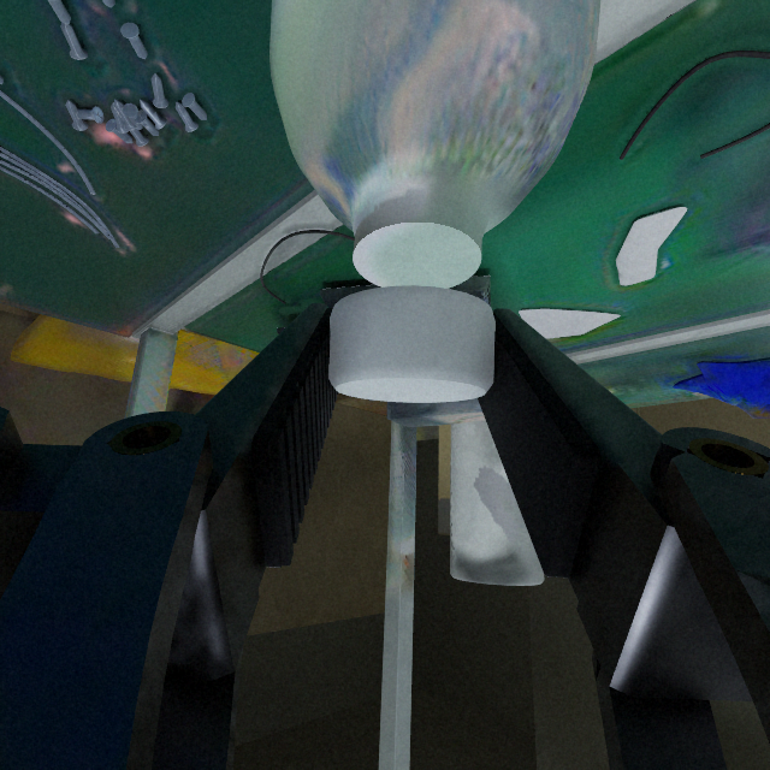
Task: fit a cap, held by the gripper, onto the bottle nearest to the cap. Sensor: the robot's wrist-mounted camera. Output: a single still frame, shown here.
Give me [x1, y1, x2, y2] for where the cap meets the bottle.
[270, 130, 590, 450]
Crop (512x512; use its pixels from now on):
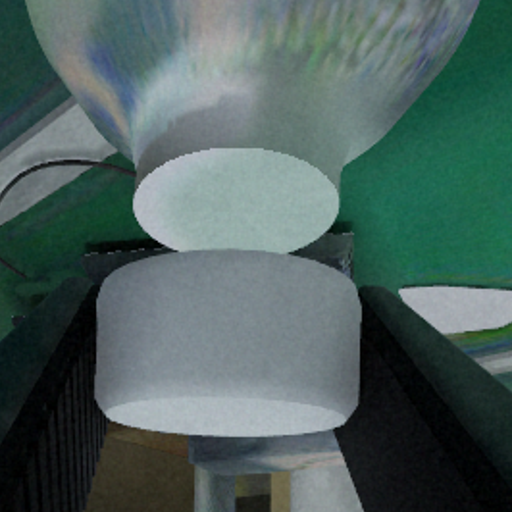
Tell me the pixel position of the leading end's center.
(227, 298)
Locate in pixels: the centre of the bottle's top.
(235, 211)
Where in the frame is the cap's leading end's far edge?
(227, 334)
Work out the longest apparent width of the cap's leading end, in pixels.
261 px
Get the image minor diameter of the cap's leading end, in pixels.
87 px
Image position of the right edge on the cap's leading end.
(358, 300)
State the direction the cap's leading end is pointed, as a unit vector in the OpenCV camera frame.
[0.03, -0.98, 0.17]
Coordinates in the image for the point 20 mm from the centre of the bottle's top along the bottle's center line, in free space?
(232, 338)
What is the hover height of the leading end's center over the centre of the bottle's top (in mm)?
14.9 mm
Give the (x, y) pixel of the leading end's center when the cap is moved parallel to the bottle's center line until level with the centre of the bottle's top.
(229, 204)
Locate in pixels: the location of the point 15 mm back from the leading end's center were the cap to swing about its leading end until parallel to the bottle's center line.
(225, 402)
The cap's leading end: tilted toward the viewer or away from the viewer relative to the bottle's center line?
toward
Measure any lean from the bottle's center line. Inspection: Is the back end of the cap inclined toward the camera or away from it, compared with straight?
The back end is inclined 6° away from the camera.
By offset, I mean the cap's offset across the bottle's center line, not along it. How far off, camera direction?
2.0 mm too close to the camera.
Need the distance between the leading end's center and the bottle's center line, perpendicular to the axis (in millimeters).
2.1 mm
